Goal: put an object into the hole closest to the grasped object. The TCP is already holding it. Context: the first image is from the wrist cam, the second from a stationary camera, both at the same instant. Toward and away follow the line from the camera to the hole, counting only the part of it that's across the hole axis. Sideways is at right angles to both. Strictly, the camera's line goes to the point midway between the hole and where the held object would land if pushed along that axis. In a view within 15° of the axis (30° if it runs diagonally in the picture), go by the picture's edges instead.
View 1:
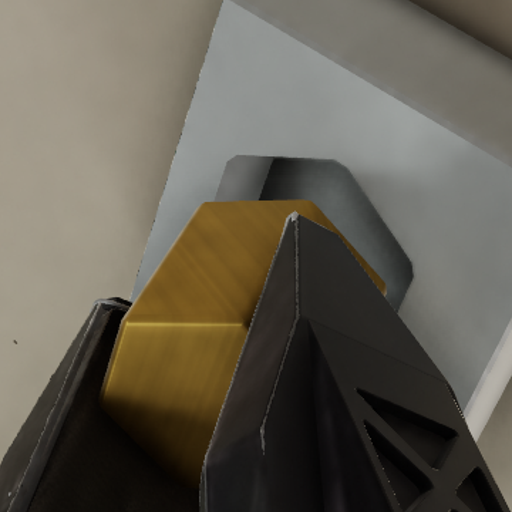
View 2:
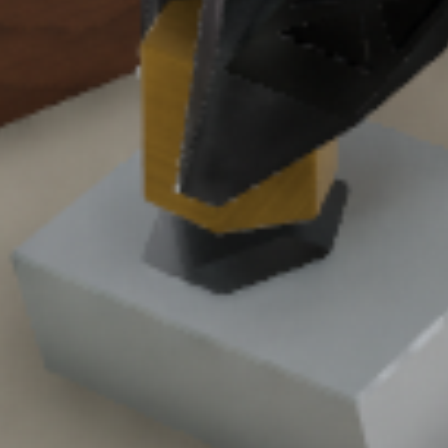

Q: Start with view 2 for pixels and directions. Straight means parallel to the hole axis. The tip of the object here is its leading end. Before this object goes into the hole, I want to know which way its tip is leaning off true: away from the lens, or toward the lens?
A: Toward the lens
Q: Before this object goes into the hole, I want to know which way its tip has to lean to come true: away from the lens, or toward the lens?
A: Away from the lens
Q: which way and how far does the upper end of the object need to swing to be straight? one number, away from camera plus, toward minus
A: -6.2°
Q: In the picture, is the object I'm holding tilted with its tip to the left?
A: Yes
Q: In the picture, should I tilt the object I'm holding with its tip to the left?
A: No
